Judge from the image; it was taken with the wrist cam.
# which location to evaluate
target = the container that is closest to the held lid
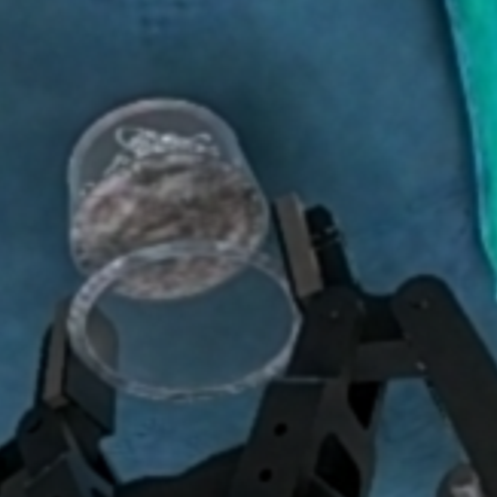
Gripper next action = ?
Tilt the held lid's tail end 6.1° right, pivoting on its leading end. Shift the held lid 3.0 mm away from the camera. Then push it straight on.
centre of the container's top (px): [169, 232]
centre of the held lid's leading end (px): [189, 313]
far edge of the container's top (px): [184, 297]
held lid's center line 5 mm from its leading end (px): [190, 328]
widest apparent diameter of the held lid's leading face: 236 px
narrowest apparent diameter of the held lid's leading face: 157 px
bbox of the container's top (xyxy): [69, 151, 267, 300]
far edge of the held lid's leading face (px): [203, 381]
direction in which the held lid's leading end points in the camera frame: [0.00, -0.76, 0.65]
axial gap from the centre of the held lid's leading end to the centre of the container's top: 33.7 mm
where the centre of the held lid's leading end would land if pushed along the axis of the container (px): [169, 225]
